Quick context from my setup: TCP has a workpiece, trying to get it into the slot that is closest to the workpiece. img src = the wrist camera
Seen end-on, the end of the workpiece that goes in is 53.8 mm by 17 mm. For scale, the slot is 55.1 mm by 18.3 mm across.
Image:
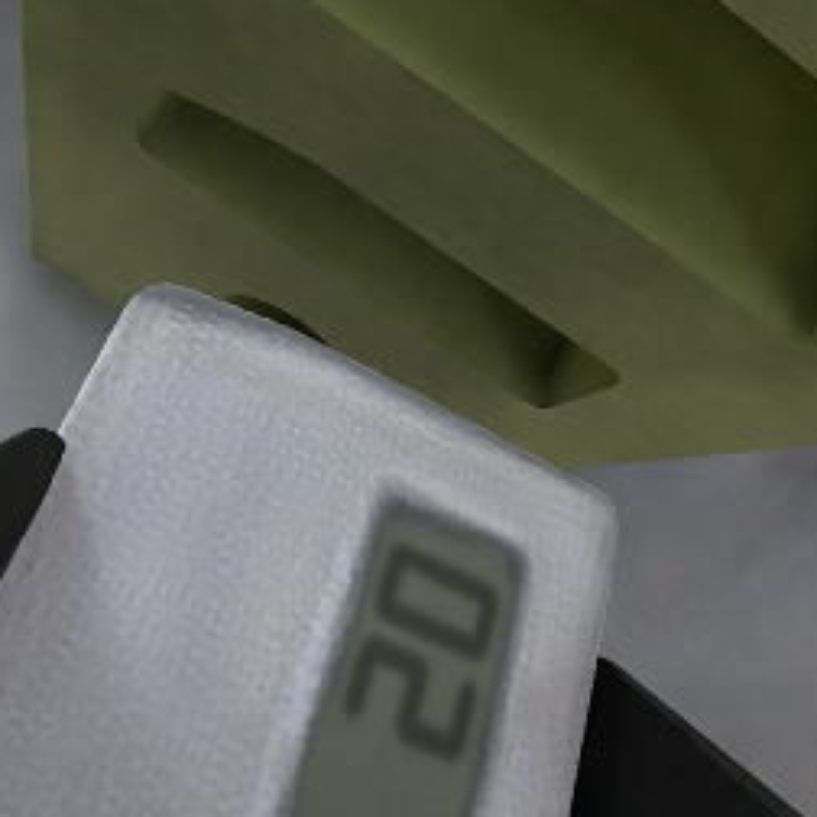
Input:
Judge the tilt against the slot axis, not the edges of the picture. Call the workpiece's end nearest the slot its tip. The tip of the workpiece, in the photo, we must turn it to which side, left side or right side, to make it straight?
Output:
right

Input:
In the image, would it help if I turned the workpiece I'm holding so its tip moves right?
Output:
Yes

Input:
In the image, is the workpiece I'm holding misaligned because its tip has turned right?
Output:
No

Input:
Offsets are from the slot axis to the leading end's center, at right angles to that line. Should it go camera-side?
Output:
Yes.

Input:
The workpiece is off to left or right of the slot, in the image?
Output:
Right

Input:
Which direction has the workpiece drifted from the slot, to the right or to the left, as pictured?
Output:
It has drifted to the right.

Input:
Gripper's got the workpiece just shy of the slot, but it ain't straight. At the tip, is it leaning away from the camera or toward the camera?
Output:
Away
